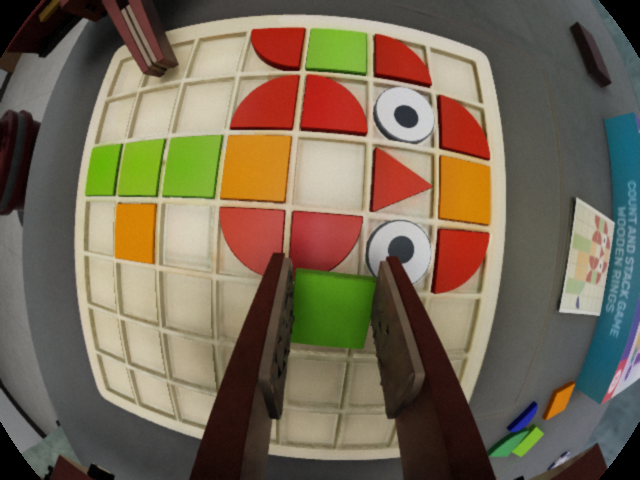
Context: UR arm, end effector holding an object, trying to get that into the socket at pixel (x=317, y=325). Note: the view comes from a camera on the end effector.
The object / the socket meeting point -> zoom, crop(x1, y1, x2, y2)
crop(210, 180, 430, 400)
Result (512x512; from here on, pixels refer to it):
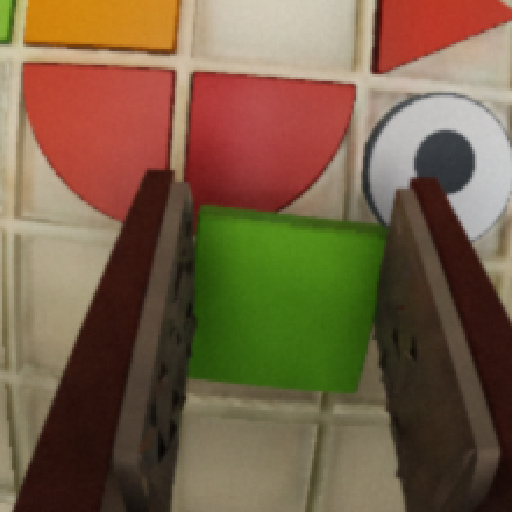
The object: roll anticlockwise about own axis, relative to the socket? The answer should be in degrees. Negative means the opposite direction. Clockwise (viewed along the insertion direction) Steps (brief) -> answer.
Across its leading end, its midline runs from (192, 288) to (369, 307)
Matched to the socket, that would run from (192, 291) to (370, 304)
So it's rolled about 2° clockwise
Answer: -2
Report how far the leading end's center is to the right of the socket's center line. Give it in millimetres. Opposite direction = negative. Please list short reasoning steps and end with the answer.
Leading end at (282, 299), socket at (250, 338)
Gap along the axis ≈ 10.4 mm
Pushed straight in, it lands at (279, 279)
Its miss has a component of 30.5 px to the right
Scale that way ≈ 6.12 px/mm
Offset = 30.5 / 6.12 = 5.0 mm
Answer: 5.0
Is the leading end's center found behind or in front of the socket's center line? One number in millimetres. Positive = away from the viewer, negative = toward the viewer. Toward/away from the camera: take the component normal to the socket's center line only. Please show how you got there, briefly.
Leading end at (282, 299), socket at (250, 338)
Gap along the axis ≈ 10.4 mm
Pushed straight in, it lands at (279, 279)
Its miss has a component of 57.8 px toward the viewer
Scale that way ≈ 5.72 px/mm
Offset = 57.8 / 5.72 = 10.1 mm
Answer: -10.1
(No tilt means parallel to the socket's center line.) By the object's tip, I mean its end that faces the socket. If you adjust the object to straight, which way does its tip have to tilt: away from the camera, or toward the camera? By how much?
Away from the camera, 10 degrees
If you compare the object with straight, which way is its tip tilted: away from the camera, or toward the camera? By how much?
Toward the camera, 10 degrees
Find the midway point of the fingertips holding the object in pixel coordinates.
(288, 250)
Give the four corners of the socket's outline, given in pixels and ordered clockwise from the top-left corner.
(176, 253), (338, 267), (319, 413), (168, 401)
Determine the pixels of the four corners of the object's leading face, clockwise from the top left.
(200, 203), (386, 224), (352, 378), (185, 362)
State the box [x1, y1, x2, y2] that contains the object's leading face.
[185, 203, 386, 378]
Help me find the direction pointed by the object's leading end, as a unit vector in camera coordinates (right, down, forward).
[0.00, -0.20, 0.98]
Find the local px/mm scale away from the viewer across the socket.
5.5
